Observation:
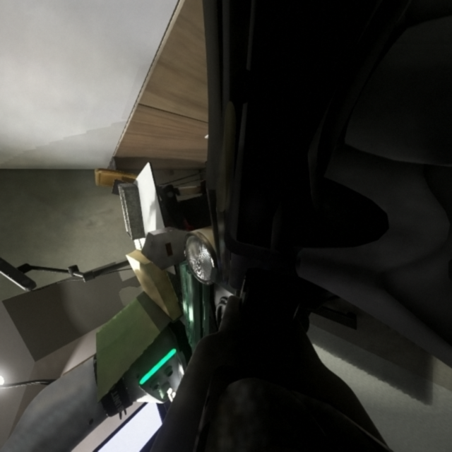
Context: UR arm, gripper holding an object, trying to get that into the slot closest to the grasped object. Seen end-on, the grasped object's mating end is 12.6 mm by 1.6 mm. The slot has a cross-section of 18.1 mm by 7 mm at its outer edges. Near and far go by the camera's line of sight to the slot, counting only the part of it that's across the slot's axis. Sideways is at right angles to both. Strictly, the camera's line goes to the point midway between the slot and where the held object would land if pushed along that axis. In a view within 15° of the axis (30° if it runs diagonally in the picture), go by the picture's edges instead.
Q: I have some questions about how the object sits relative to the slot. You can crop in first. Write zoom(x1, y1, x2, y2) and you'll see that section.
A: zoom(150, 210, 250, 310)
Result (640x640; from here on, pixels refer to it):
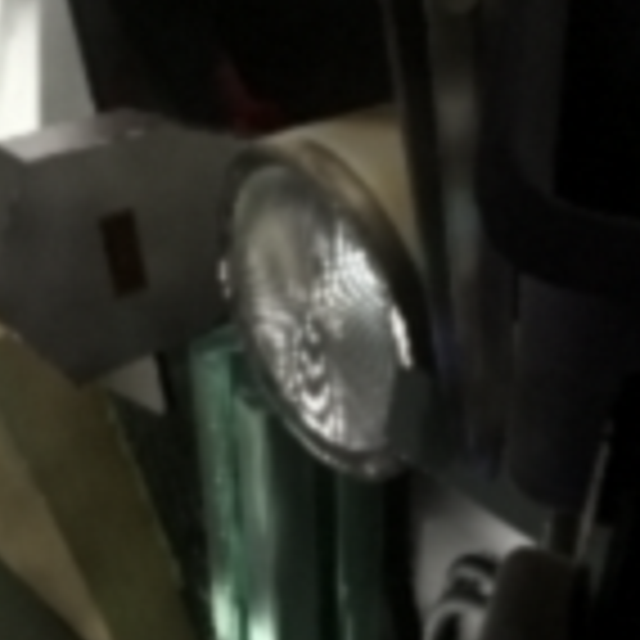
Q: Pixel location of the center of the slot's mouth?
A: [124, 253]
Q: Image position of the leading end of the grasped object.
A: [392, 401]
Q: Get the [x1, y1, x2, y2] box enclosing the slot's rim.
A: [100, 211, 146, 295]
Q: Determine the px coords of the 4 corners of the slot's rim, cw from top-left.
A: [100, 221], [131, 211], [146, 284], [116, 295]
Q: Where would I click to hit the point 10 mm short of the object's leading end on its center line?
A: [437, 426]
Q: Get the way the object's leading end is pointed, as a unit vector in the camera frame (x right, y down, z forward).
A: [-0.71, -0.13, 0.69]
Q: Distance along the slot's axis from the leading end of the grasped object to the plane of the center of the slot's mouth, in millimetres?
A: 101 mm
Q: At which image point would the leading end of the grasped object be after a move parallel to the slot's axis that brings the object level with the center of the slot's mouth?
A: [112, 236]
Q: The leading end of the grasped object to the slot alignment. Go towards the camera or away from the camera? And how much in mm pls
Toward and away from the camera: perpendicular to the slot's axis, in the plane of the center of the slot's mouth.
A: 5 mm away
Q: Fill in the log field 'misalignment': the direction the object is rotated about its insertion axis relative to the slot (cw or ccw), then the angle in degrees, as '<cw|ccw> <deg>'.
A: cw 23
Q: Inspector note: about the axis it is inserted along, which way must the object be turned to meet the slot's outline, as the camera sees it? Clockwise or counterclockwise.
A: counterclockwise
